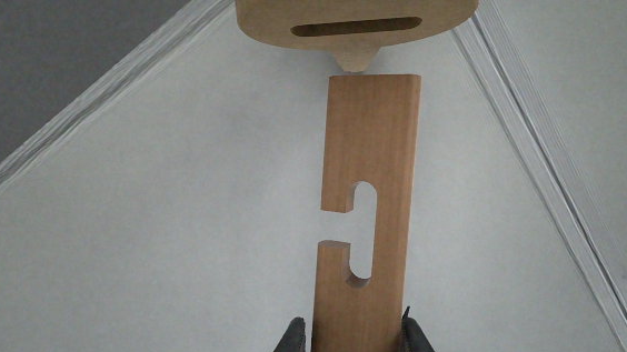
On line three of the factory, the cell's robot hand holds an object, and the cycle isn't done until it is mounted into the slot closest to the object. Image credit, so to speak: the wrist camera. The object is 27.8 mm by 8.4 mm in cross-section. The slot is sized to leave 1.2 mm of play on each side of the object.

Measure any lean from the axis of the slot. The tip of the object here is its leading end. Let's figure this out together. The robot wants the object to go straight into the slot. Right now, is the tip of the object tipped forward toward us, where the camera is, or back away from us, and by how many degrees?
Back away from us, 10.0 degrees.
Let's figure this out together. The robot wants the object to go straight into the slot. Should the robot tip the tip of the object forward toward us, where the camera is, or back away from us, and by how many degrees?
Forward toward us, 10.0 degrees.
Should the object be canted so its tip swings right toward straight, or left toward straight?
Left
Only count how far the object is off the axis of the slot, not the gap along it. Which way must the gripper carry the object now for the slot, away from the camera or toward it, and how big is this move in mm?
Toward the camera, 18.1 mm.
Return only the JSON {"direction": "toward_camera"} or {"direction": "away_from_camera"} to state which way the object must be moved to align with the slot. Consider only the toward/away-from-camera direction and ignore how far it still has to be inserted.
{"direction": "toward_camera"}
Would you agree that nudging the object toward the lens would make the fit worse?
No
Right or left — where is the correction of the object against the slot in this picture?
Left
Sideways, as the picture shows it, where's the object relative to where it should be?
Too far right
